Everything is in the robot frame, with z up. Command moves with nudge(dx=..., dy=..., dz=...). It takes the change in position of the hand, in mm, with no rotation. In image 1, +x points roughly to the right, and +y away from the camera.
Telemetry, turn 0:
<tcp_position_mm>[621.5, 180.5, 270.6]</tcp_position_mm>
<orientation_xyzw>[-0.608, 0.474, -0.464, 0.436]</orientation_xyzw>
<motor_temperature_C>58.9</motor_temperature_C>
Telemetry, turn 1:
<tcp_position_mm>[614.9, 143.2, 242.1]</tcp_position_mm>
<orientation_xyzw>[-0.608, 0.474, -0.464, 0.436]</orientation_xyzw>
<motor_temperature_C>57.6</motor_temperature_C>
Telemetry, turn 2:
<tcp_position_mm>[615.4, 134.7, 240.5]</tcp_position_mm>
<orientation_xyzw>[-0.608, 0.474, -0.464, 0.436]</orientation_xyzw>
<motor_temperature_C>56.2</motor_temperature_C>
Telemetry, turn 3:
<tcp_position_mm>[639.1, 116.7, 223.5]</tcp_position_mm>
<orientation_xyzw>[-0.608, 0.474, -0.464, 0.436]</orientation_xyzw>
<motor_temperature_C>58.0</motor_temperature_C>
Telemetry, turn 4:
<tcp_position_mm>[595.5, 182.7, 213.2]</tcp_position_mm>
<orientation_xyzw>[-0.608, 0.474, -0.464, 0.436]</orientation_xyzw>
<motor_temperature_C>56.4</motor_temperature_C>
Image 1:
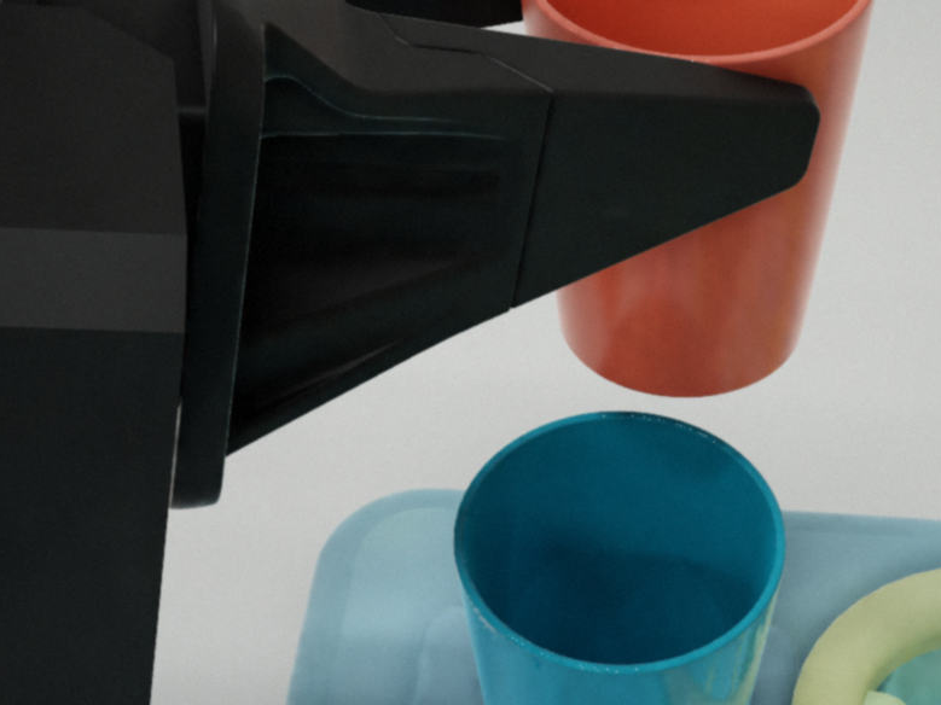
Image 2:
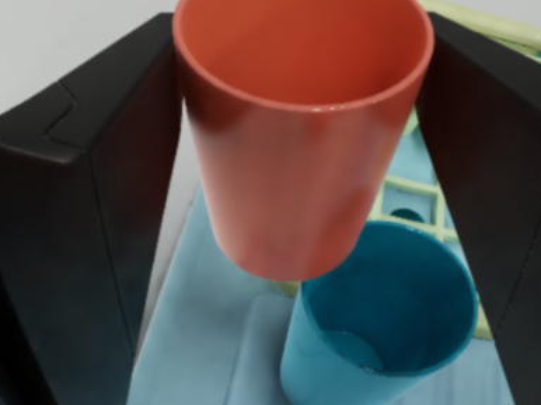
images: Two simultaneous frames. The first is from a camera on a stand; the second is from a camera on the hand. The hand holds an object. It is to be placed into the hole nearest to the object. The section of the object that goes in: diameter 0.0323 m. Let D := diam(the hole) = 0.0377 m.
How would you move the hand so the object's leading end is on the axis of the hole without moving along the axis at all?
nudge(dx=-8.6, dy=-26.3, dz=0.0)
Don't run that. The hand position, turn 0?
[621.5, 180.5, 270.6]
